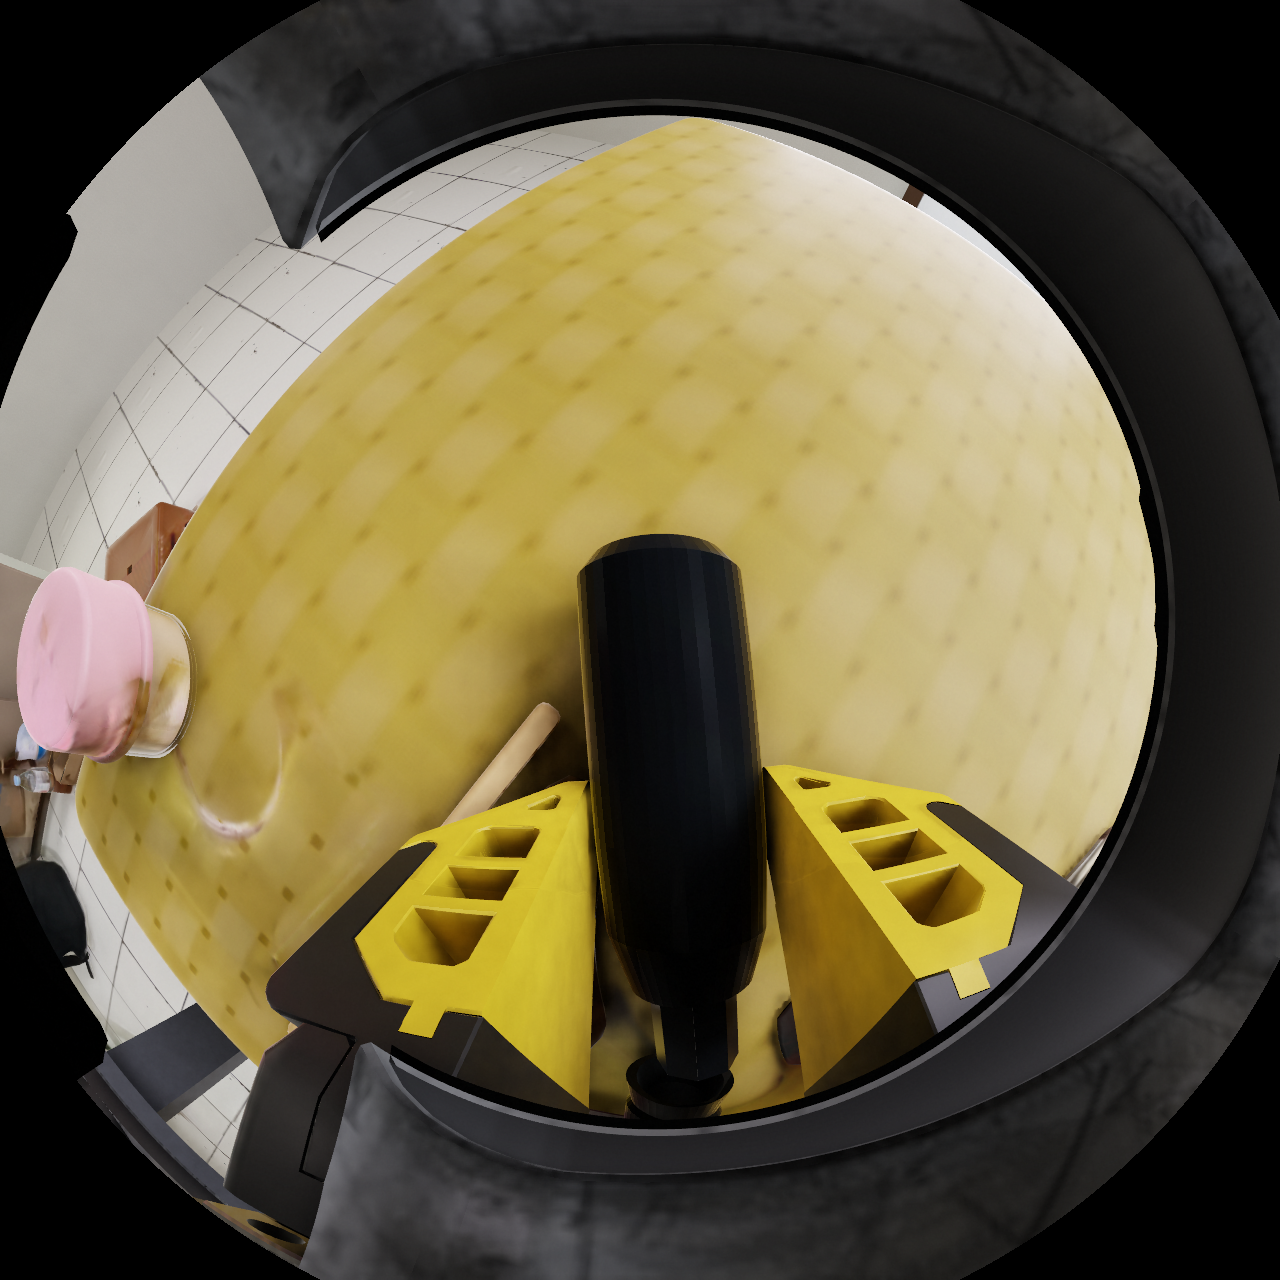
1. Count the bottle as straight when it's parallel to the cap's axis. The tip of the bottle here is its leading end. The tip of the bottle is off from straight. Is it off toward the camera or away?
away
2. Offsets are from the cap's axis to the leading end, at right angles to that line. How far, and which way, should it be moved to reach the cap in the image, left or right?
3.0 mm left
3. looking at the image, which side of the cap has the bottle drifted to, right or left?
right
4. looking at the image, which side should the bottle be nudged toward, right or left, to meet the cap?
left
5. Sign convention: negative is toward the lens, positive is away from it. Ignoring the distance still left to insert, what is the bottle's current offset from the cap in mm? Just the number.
-1.7
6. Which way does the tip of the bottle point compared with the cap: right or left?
Right
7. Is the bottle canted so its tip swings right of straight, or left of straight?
Right
